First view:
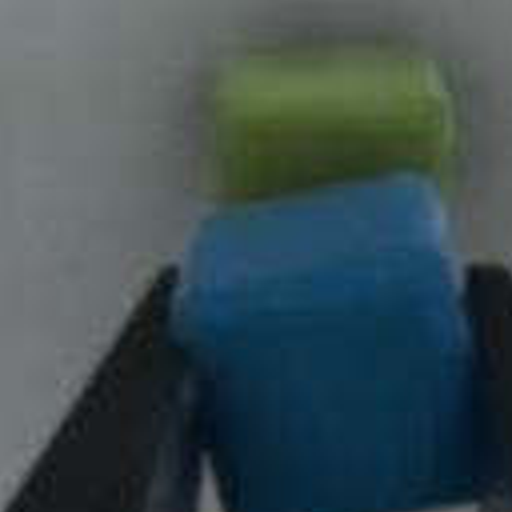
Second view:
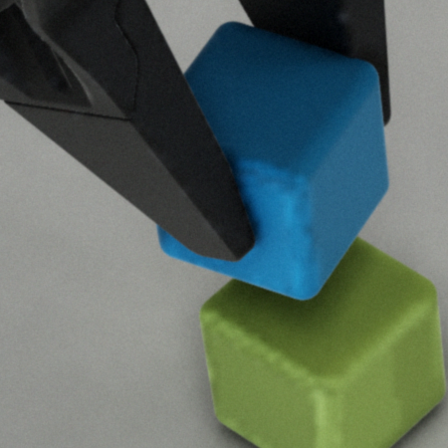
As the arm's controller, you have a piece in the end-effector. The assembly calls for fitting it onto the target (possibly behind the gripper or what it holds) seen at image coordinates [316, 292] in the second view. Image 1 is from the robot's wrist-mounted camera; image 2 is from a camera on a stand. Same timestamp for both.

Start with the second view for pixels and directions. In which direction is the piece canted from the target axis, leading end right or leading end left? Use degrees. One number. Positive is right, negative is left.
0
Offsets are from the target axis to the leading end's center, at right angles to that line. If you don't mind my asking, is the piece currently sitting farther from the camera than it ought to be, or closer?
farther
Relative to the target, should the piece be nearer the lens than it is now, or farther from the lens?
Nearer
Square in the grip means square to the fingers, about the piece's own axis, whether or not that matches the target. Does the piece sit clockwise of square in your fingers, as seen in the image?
No
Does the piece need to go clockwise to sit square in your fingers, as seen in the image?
Yes
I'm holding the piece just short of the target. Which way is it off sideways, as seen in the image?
Left.
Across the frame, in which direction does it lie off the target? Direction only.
left
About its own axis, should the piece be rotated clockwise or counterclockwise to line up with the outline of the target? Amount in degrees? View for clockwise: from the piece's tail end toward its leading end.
Clockwise, 14°
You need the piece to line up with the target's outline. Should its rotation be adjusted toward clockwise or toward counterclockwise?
It should be adjusted toward clockwise.
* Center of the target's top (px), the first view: x=330, y=208
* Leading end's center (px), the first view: x=332, y=298
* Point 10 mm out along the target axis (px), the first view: x=332, y=239
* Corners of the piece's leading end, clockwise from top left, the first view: x=188, y=214, x=425, y=163, x=474, y=380, x=244, y=425
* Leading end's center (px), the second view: x=276, y=224
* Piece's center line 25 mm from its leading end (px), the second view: x=259, y=101
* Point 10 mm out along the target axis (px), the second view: x=310, y=246
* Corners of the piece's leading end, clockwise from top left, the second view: x=242, y=141, x=394, y=189, x=311, y=310, x=157, y=258
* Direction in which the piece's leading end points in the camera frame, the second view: [0.09, 0.65, 0.75]
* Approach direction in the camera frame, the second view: [0.09, 0.65, 0.76]
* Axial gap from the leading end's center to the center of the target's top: 10.6 mm
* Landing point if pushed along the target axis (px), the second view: x=283, y=273
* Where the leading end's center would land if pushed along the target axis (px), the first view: x=330, y=262
